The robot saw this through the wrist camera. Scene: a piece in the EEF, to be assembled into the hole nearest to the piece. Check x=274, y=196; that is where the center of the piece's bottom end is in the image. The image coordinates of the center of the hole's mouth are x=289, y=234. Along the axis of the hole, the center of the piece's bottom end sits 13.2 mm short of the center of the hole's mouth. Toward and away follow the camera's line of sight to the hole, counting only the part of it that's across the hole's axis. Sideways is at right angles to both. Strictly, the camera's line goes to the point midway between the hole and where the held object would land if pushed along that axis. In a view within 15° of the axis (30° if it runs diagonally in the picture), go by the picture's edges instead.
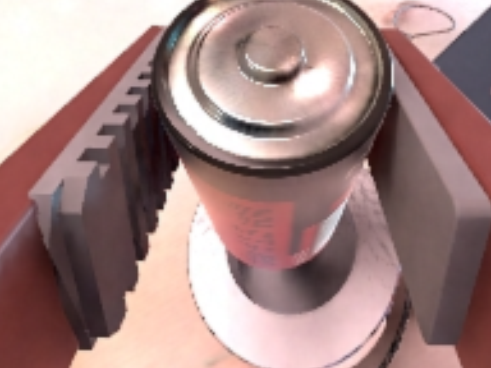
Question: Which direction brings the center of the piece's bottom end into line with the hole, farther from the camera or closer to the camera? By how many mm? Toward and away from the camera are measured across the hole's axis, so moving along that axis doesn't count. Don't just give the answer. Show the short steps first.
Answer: Bottom at x=274, y=196, hole at x=289, y=234
Gap along the axis ≈ 13.2 mm
Pushed straight in, it lands at x=282, y=214
Its miss has a component of 21.0 px farther from the camera
Scale that way ≈ 3.92 px/mm
Offset = 21.0 / 3.92 = 5.4 mm
Answer: 5.4 mm closer

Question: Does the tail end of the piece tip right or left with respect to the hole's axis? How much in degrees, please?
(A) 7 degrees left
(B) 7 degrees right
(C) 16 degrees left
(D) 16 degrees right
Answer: B

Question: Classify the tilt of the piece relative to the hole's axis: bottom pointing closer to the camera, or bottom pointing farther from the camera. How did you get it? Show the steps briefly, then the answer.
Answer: Bottom at x=274, y=196
50 mm back along its center line: x=272, y=86
If it were straight, that would be at x=218, y=75
The difference has a component of 30.3 px closer to the camera
At about 5.32 px/mm, that's 30.3 / 5.32 = 5.7 mm
Its tail end leans asin(5.7 / 50) = 7° that way, so its bottom points farther from the camera
Answer: farther

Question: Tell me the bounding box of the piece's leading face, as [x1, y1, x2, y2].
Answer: [209, 136, 339, 270]

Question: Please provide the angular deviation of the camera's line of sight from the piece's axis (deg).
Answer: 17
